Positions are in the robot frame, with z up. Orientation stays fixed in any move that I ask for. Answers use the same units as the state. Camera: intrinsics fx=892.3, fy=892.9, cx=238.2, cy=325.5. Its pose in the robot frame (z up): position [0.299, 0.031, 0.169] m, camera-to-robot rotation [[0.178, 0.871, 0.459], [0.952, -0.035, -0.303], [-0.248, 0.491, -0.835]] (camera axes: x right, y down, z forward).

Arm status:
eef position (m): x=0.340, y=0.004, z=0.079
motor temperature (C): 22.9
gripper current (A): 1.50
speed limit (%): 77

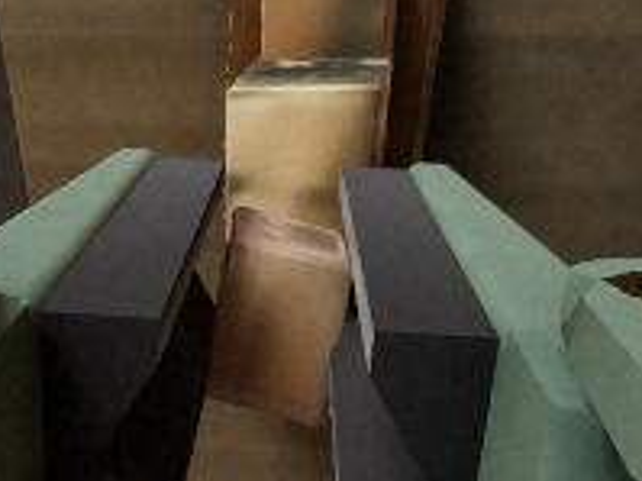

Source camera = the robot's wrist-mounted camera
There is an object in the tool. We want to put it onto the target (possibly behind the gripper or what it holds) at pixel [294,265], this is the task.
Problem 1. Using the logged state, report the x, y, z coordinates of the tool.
x=0.340, y=0.004, z=0.079
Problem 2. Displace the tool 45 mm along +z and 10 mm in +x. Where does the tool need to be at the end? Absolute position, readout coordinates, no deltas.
x=0.350, y=0.004, z=0.124
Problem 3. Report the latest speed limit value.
77%
